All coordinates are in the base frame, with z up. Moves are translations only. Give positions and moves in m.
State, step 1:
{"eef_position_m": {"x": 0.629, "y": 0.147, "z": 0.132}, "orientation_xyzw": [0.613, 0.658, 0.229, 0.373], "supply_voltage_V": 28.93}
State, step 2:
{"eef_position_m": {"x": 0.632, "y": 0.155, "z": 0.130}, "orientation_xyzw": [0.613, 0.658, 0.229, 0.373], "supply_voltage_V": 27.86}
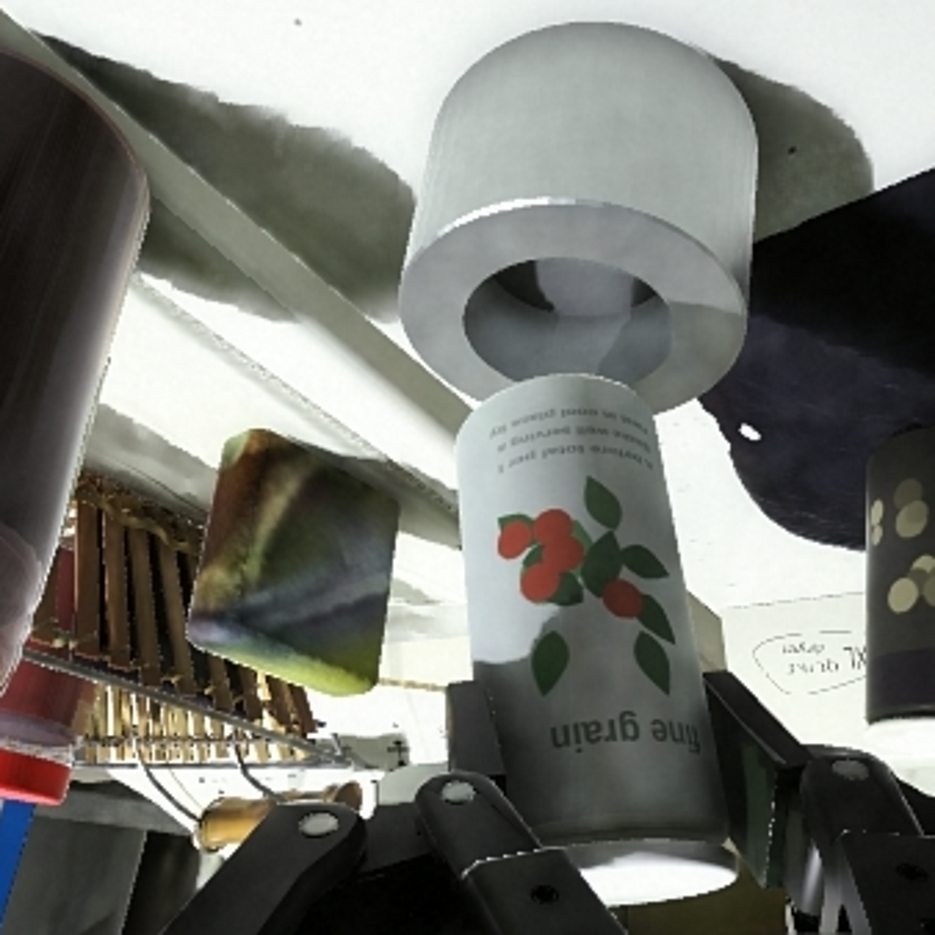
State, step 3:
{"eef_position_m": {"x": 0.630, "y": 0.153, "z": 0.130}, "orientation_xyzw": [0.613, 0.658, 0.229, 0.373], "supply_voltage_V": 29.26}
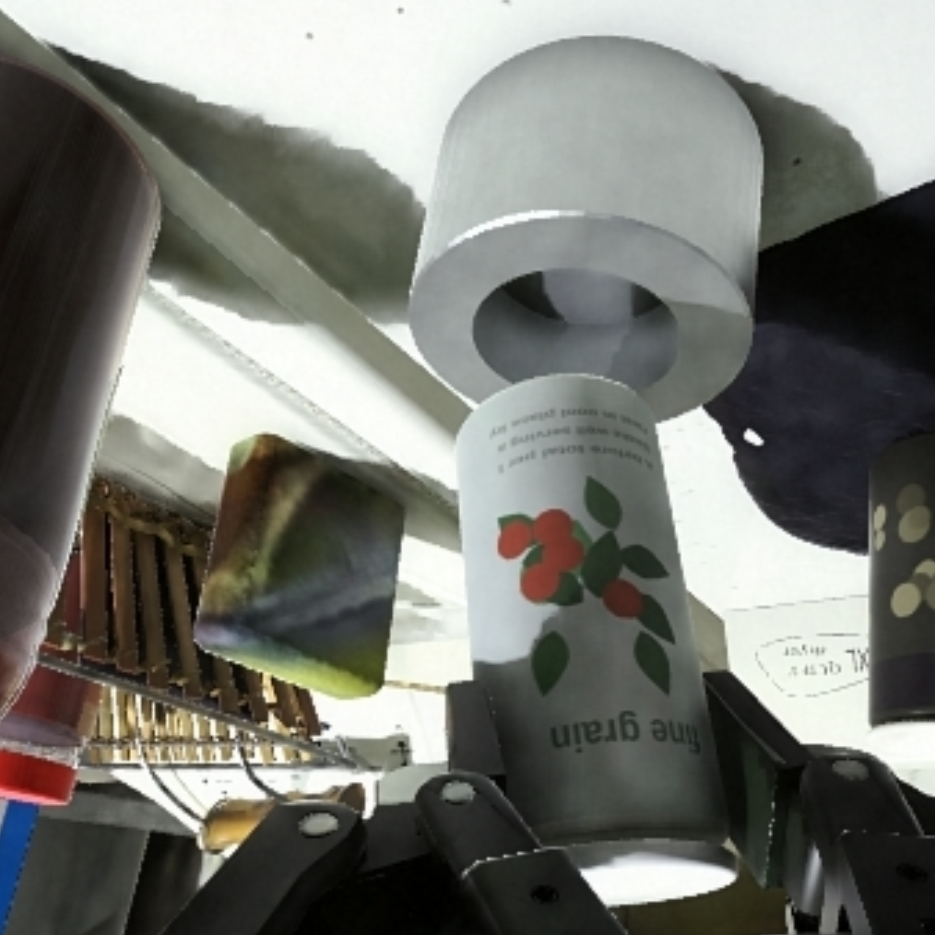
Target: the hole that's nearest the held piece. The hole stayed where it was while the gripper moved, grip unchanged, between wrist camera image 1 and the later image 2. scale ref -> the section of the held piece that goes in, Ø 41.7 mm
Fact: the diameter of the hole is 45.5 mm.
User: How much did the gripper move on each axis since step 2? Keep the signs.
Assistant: {"x": -0.002, "y": -0.002, "z": 0.000}
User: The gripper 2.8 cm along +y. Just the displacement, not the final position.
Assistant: {"x": 0.000, "y": 0.028, "z": 0.000}
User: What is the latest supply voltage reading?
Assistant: 29.26 V
